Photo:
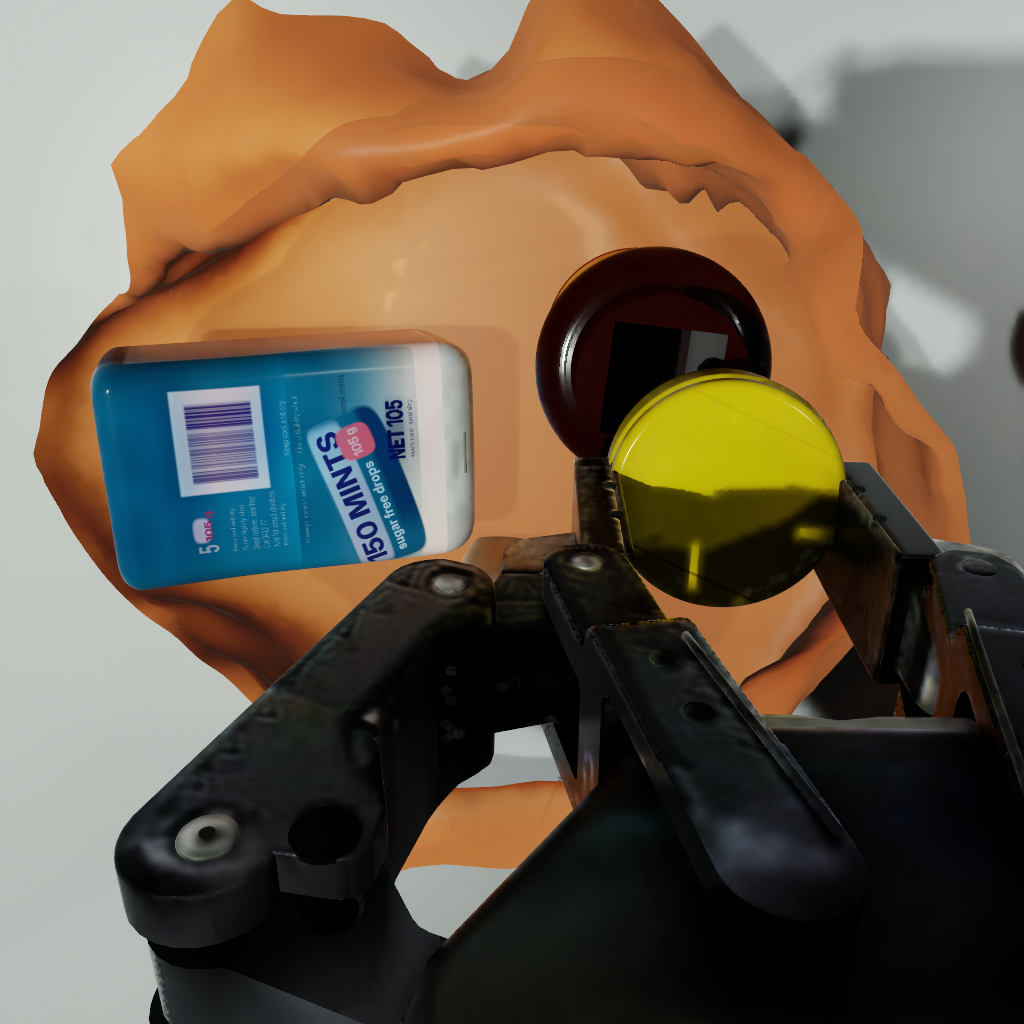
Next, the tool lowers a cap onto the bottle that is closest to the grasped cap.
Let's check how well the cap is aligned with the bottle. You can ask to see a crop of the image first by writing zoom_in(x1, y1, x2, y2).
zoom_in(360, 110, 920, 670)
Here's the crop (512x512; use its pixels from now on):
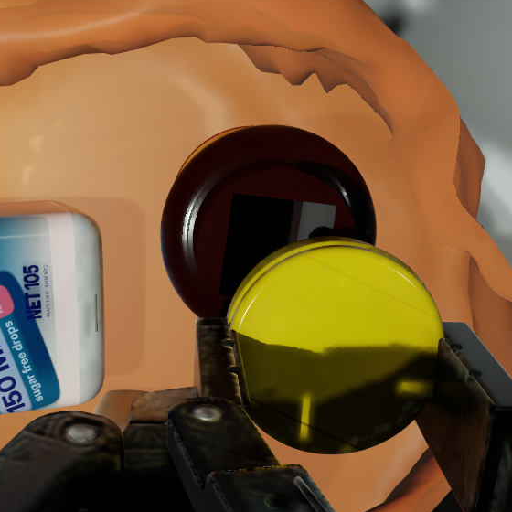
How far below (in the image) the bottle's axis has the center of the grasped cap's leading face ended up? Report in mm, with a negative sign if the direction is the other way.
+15.8
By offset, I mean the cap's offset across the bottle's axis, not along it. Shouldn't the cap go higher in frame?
Yes
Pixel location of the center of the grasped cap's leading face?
[324, 336]
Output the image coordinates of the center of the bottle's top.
[276, 251]
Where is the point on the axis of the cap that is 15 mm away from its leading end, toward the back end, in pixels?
[336, 356]
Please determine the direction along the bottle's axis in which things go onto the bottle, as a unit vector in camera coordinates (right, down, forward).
[0.06, -0.26, 0.96]
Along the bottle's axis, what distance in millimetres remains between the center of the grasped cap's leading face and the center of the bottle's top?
Can't tell exactly from nearly end-on: roughly 0 to 14 mm. A side view would help.
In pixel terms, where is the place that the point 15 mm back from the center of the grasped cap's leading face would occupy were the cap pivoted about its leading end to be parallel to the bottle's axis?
[336, 354]
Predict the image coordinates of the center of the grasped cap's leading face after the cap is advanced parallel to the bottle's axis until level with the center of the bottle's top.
[319, 327]
